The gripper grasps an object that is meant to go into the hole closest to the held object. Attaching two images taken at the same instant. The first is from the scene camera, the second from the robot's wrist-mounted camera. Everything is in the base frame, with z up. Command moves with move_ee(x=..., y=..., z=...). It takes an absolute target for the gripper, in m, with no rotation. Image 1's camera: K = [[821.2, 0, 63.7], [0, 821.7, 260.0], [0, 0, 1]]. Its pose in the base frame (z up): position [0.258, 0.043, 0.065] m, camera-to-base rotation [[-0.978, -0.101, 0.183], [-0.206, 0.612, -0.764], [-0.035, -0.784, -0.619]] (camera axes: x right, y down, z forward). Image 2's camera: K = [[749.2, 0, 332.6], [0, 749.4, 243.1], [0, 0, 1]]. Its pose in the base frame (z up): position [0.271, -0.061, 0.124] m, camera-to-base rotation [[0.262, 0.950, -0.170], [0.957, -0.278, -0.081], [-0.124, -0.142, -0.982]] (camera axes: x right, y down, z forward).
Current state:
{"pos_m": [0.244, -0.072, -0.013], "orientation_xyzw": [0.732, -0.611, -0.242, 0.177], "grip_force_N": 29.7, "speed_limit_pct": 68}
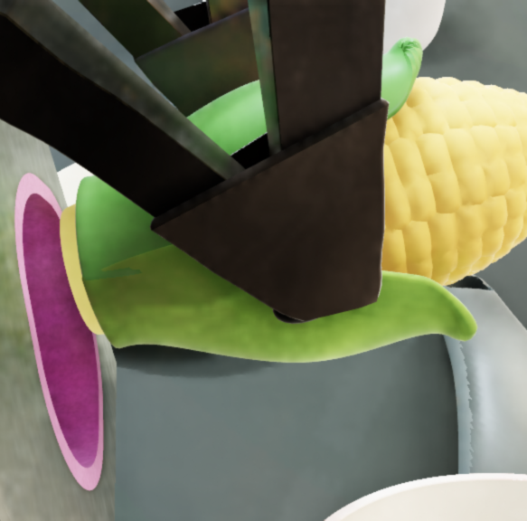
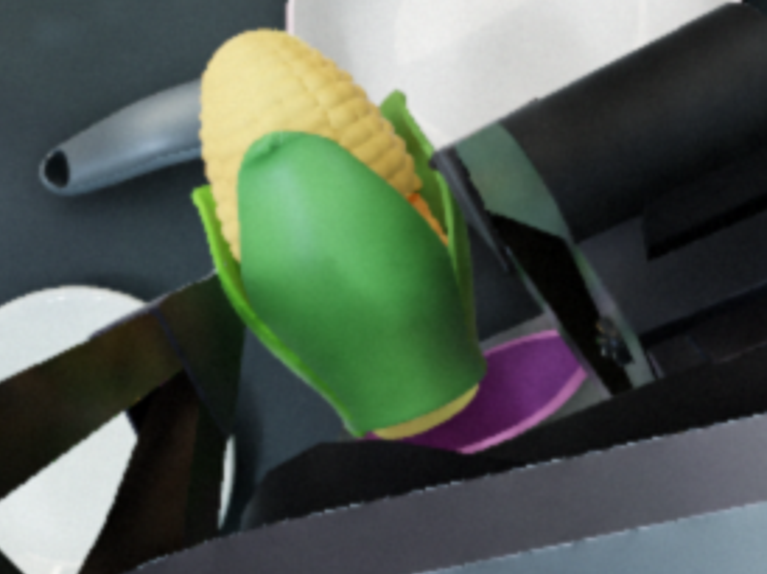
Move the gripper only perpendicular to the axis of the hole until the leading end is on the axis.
move_ee(x=0.241, y=-0.063, z=-0.016)

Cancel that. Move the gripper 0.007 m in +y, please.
move_ee(x=0.244, y=-0.065, z=-0.013)
